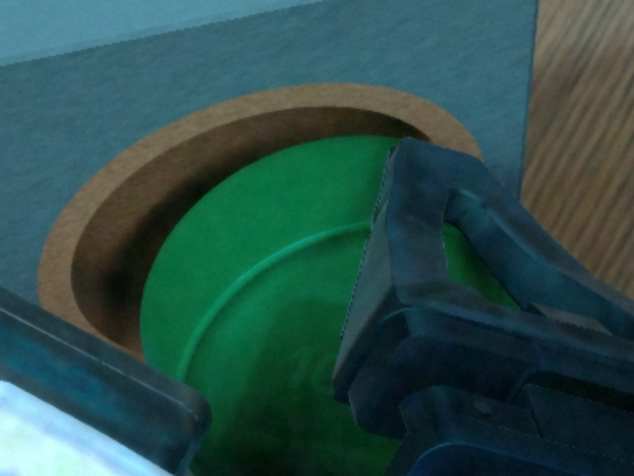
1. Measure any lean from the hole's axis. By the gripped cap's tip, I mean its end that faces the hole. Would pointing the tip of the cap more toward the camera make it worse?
No
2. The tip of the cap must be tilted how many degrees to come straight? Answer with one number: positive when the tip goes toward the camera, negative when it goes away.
+16.4°
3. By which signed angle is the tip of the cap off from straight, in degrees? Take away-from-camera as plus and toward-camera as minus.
+16.4°
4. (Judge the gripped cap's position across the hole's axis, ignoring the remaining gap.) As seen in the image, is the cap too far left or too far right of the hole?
Too far right
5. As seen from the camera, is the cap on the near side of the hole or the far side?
far
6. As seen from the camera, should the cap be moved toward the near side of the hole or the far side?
near
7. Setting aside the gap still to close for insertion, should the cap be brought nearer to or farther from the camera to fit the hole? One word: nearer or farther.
nearer
